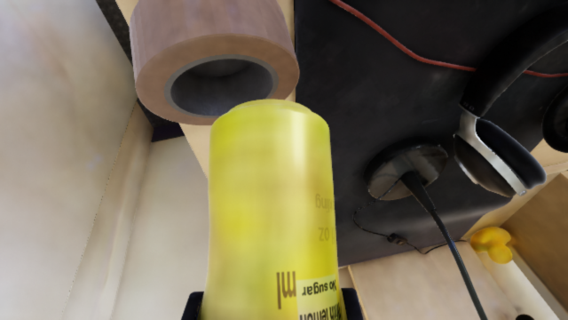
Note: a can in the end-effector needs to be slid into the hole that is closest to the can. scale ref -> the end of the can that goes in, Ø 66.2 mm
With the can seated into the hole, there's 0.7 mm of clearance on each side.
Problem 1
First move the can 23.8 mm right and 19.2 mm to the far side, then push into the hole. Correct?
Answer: No. That move goes the wrong way. Swing the can's rear end 13° right, pivoting on its leading end. Move the can 23.8 mm left and 19.2 mm to the far side. Then guide it straight in.
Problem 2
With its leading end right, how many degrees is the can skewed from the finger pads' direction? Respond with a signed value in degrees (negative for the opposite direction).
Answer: +1
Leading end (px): (270, 120)
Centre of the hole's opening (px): (224, 92)
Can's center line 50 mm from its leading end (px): (271, 208)
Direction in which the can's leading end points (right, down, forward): [-0.02, -0.96, 0.27]
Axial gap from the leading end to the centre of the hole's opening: 34.8 mm
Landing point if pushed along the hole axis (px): (257, 68)
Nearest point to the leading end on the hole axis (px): (234, 140)
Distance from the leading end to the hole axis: 30.6 mm
